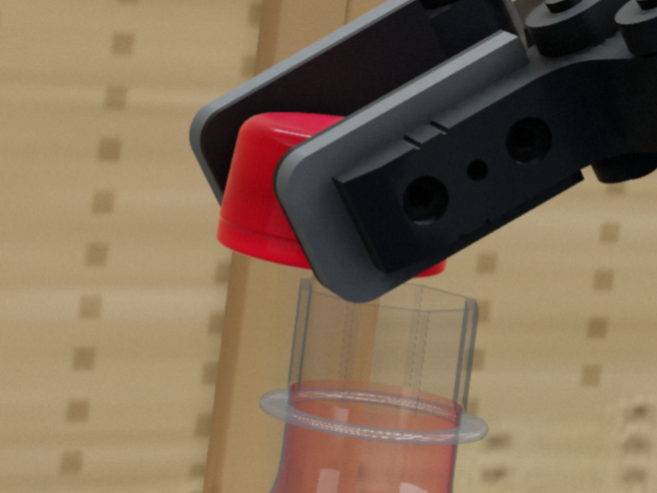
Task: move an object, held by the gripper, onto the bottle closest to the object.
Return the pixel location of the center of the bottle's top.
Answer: (388, 294)
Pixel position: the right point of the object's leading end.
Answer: (445, 271)
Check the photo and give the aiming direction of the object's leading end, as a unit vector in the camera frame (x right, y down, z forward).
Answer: [-0.13, 0.98, 0.16]
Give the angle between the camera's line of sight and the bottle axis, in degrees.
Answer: 81°
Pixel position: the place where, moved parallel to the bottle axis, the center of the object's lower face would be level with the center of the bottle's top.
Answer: (326, 289)
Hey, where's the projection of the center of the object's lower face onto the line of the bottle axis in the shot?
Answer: (393, 260)
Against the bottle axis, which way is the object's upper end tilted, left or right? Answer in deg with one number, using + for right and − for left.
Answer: 1
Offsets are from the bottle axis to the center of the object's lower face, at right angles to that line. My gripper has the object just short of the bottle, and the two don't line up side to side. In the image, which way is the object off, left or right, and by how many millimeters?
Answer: Left, 8.6 mm
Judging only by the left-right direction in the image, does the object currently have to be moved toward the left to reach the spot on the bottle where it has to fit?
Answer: No
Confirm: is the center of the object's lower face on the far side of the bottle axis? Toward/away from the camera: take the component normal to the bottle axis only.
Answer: no
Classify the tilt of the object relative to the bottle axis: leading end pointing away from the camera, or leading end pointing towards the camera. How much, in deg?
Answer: away, 1°
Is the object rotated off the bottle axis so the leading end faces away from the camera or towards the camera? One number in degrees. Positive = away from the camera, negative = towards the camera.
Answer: 1
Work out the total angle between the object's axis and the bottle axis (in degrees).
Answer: 1°
